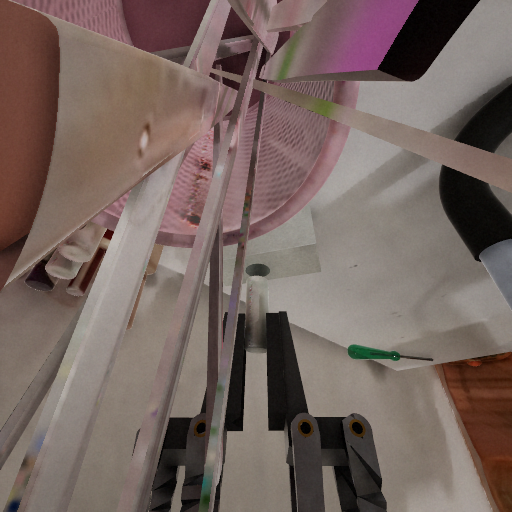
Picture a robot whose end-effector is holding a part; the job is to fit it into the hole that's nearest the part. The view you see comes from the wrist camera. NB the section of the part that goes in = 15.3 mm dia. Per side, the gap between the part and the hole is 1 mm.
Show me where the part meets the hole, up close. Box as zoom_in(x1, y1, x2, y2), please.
zoom_in(180, 240, 310, 370)
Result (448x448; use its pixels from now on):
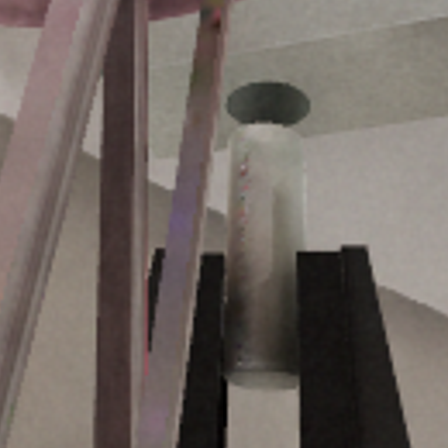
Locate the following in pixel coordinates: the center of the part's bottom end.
[266, 136]
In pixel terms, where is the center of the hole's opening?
[268, 106]
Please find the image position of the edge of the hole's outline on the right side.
[310, 106]
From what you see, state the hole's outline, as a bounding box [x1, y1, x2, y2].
[225, 81, 310, 128]
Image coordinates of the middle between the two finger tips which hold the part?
[262, 300]
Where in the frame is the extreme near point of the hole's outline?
[268, 80]
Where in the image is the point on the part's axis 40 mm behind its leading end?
[262, 337]
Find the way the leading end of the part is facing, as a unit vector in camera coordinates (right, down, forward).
[0.02, -0.81, 0.58]
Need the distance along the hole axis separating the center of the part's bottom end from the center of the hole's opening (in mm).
7.5 mm
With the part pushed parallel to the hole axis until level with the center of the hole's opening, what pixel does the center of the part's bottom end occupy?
[266, 105]
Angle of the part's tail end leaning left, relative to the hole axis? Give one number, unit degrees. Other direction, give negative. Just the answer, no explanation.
0
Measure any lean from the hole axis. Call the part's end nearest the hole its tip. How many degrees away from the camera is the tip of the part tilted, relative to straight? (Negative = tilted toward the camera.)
-2°
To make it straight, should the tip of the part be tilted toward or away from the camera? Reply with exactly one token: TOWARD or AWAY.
AWAY
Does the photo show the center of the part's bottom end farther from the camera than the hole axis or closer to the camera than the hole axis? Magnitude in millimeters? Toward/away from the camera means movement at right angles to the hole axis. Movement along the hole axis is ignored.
Closer, 0.2 mm
